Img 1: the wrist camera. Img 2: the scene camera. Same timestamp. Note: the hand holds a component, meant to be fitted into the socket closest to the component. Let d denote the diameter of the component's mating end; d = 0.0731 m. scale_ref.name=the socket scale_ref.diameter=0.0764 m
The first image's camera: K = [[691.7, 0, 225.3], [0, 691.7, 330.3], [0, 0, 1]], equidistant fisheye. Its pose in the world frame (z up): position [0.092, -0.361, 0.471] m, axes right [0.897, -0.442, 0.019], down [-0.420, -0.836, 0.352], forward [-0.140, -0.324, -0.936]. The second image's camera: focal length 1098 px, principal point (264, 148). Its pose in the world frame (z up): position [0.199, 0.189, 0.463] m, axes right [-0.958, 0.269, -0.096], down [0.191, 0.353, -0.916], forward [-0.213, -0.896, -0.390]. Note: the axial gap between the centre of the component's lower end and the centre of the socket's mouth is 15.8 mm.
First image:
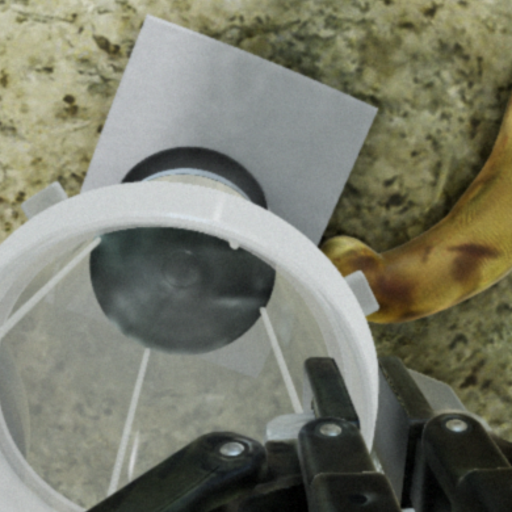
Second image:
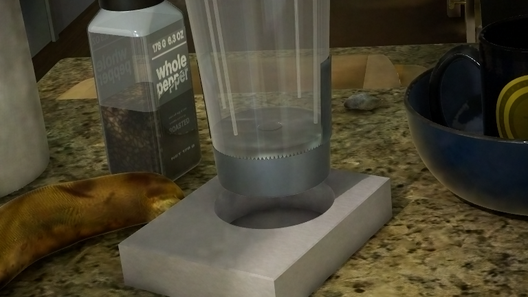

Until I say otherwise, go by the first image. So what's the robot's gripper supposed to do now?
Move the component 5 mm up in the image. Then guide it straight in.
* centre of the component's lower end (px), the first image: (185, 248)
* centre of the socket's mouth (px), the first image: (188, 230)
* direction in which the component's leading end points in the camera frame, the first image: [-0.01, -0.37, 0.93]
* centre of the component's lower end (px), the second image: (274, 174)
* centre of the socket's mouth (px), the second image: (274, 200)
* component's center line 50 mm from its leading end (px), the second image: (267, 99)
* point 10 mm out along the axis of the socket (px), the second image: (272, 186)
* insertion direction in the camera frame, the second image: [0.10, 0.92, 0.39]
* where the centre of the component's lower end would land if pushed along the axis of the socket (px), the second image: (276, 197)
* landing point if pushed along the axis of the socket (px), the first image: (186, 240)
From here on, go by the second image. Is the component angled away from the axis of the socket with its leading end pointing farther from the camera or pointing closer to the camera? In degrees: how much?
closer, 1 degree
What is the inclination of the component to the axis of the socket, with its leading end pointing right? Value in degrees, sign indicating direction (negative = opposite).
0
